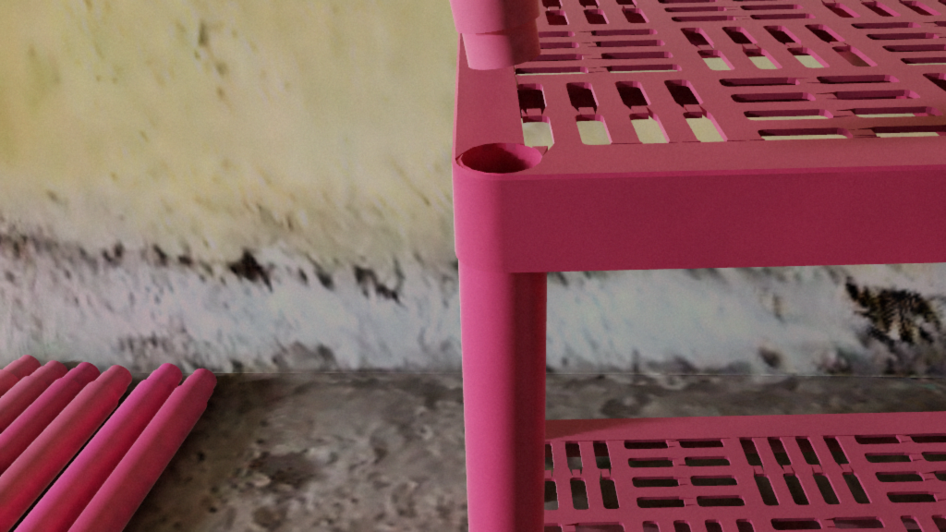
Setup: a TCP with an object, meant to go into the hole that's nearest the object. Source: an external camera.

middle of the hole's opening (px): [501, 158]
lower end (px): [504, 58]
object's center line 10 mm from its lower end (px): [497, 17]
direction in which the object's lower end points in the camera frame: [0.19, 0.89, 0.42]

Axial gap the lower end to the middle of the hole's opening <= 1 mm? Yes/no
no
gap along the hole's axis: 28 mm
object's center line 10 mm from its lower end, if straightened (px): [504, 17]
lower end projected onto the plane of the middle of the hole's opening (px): [505, 167]

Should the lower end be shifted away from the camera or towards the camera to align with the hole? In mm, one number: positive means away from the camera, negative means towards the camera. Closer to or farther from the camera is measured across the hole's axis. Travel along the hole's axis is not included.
6

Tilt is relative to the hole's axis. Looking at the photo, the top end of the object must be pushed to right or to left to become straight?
right

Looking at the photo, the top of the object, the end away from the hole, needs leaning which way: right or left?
right

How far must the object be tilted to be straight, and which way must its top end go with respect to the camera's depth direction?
2 degrees, top end toward the camera

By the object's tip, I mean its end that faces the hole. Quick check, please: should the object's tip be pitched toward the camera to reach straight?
No
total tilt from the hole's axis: 10 degrees
